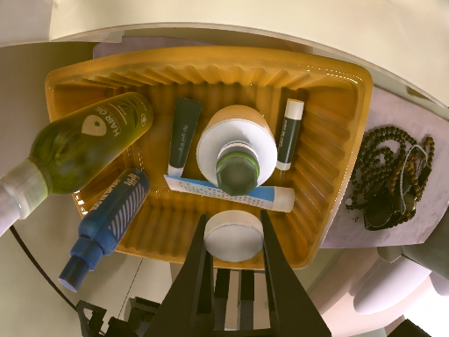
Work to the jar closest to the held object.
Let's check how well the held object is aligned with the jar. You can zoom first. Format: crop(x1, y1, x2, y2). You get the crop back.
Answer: crop(160, 120, 330, 290)
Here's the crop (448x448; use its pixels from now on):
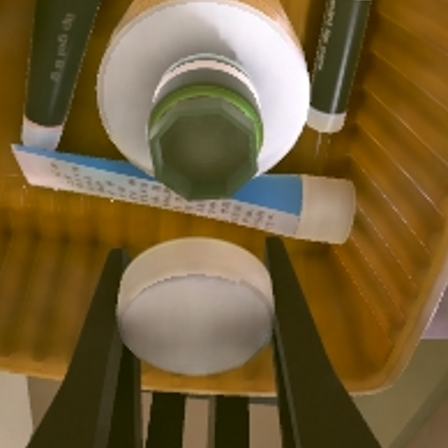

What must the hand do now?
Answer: Swing the held object's rear end 2.3 deg to the left and 2.4 deg away from the viewer, pivoting on its leading end. Move the held object 16.5 mm toward the viewer. Then guide it straight on.
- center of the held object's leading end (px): [196, 295]
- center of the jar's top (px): [204, 157]
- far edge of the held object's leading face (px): [192, 346]
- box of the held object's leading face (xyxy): [120, 234, 272, 346]
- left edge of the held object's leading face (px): [119, 291]
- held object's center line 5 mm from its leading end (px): [196, 312]
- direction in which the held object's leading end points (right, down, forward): [0.04, -0.43, 0.90]
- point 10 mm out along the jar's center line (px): [202, 181]
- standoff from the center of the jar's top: 28.2 mm
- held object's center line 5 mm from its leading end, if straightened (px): [195, 313]
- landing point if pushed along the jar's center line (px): [201, 214]
